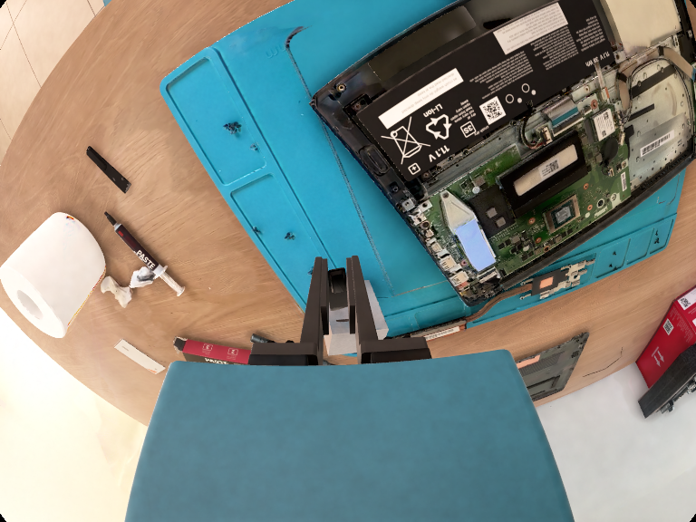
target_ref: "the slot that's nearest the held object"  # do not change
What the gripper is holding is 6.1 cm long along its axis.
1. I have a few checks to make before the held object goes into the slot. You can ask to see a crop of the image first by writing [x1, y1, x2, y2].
[280, 240, 380, 340]
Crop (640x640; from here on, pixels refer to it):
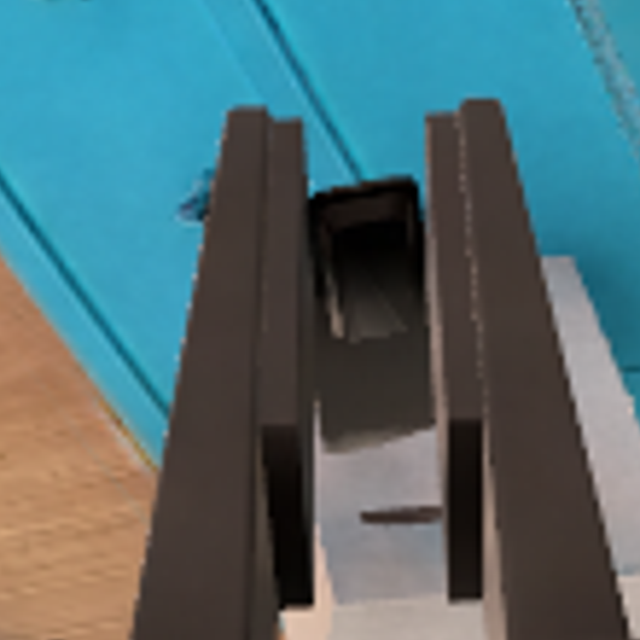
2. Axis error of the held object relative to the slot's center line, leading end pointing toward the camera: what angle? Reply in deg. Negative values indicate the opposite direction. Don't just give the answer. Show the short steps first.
If it were straight, the held object would be seen about 42° from end-on
It's seen about 21° from end-on
Its rear end leans 42 - 21 = 21° toward the camera, so its leading end points away from the camera
Answer: -21
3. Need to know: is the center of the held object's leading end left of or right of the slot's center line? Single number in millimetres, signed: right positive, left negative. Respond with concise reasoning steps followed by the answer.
Leading end at (383, 441), slot at (423, 515)
Gap along the axis ≈ 13.6 mm
Pushed straight in, it lands at (369, 513)
Its miss has a component of 52.7 px left
Scale that way ≈ 8.12 px/mm
Offset = 52.7 / 8.12 = 6.5 mm
Answer: -6.5
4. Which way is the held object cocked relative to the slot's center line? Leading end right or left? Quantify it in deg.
right, 5°
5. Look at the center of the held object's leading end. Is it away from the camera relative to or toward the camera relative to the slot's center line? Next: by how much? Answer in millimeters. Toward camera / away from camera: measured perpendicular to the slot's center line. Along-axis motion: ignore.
toward, 1.6 mm
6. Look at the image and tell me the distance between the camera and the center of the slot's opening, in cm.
23.6 cm
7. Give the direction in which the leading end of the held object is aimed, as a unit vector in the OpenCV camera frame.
[0.00, 0.51, 0.86]
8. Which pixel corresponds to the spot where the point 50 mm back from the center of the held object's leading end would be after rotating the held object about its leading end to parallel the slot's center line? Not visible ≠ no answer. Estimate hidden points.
(446, 110)
